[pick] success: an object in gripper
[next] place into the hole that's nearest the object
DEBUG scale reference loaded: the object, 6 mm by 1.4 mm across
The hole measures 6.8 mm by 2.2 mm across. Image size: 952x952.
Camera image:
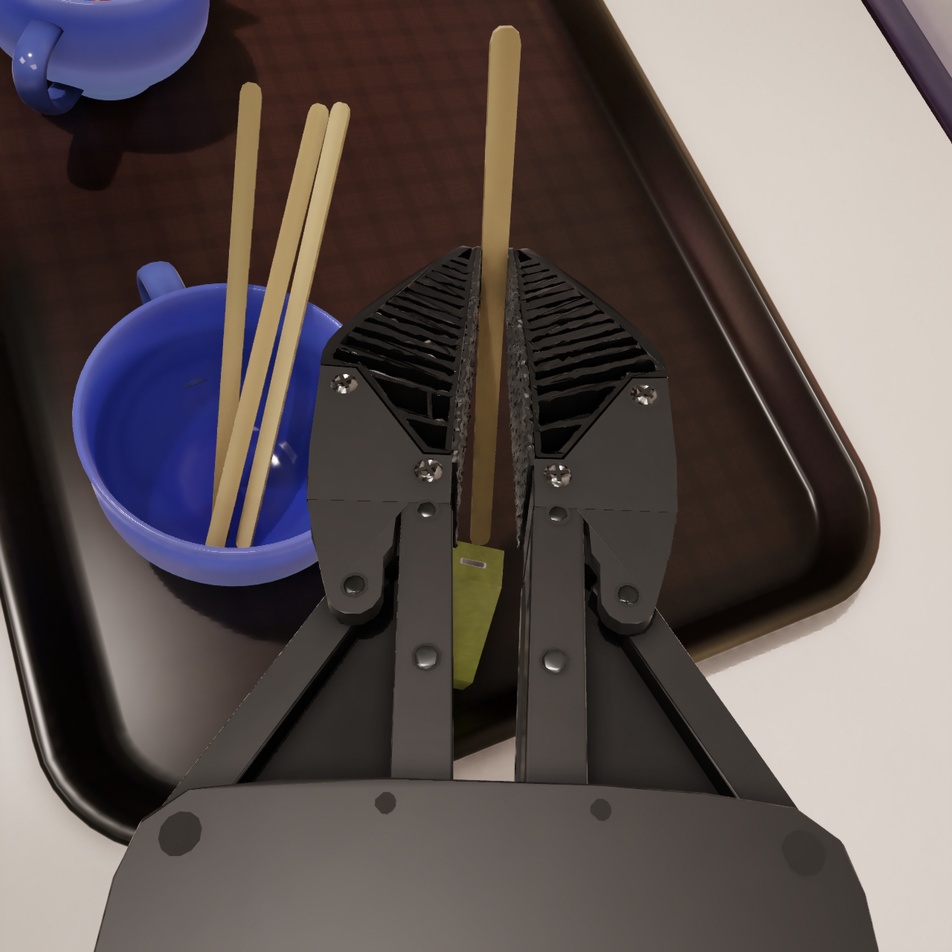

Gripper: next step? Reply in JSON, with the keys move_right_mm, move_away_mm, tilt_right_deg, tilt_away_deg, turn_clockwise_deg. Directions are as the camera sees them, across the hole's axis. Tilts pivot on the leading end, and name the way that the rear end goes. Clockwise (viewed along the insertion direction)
{"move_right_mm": -0.4, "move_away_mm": 0.3, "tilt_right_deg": 8, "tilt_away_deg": 10, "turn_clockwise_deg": 14}
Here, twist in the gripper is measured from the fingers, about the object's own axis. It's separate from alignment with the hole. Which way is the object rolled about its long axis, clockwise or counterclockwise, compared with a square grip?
counterclockwise
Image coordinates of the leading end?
(479, 543)
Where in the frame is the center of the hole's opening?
(473, 563)
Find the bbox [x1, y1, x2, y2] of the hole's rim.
[461, 558, 484, 567]
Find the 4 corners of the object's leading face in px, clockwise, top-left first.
(471, 542), (487, 541), (488, 544), (471, 546)
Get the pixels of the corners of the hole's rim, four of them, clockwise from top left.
(462, 558), (484, 563), (484, 567), (461, 563)
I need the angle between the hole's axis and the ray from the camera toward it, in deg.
50
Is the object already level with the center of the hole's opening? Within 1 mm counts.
no
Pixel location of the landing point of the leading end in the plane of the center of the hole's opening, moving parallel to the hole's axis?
(474, 564)
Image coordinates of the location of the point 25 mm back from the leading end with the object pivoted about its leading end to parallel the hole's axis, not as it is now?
(498, 475)
